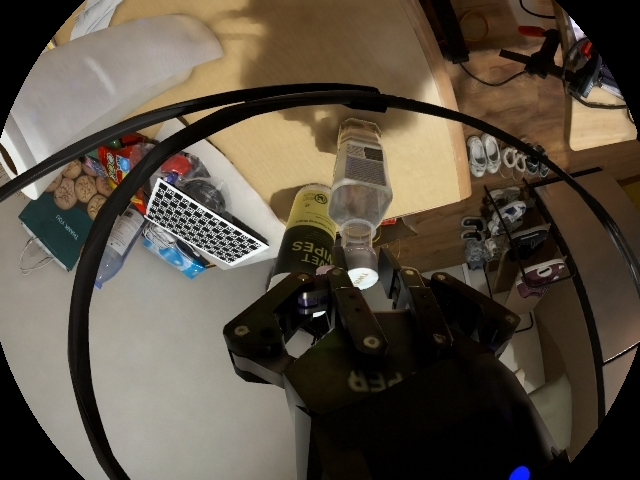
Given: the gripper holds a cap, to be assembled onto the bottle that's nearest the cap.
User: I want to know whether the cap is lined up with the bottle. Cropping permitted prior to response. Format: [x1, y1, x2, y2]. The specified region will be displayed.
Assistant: [300, 210, 400, 310]
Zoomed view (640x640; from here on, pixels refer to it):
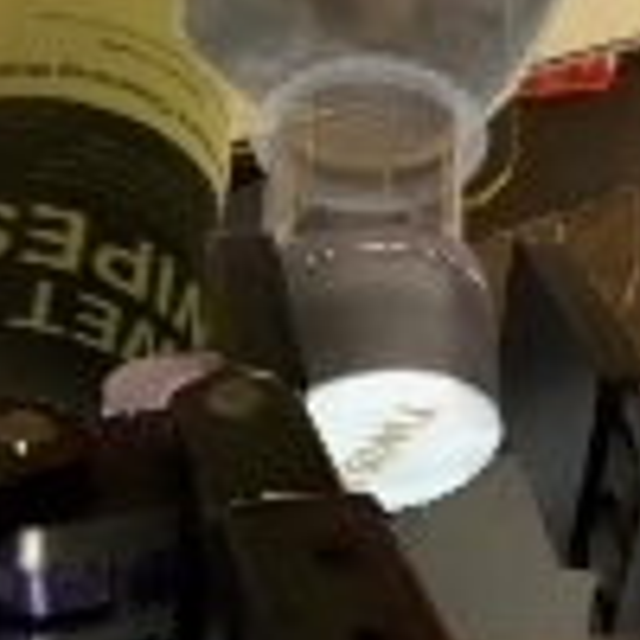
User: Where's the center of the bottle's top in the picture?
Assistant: (363, 258)
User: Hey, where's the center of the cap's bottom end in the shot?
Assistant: (361, 306)
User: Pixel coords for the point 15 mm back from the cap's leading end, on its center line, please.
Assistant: (374, 402)
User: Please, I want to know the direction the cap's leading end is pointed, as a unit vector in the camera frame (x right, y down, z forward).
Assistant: [-0.01, -0.71, 0.70]
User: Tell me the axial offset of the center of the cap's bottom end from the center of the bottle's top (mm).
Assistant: 8
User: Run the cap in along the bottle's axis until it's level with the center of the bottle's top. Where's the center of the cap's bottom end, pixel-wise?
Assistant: (363, 257)
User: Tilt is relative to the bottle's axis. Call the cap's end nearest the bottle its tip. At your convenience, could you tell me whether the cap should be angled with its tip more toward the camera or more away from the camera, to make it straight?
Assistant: Toward
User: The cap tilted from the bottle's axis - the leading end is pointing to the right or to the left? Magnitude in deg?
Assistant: 8.7° left
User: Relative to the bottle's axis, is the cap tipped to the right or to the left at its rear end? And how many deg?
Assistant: 8.7° right
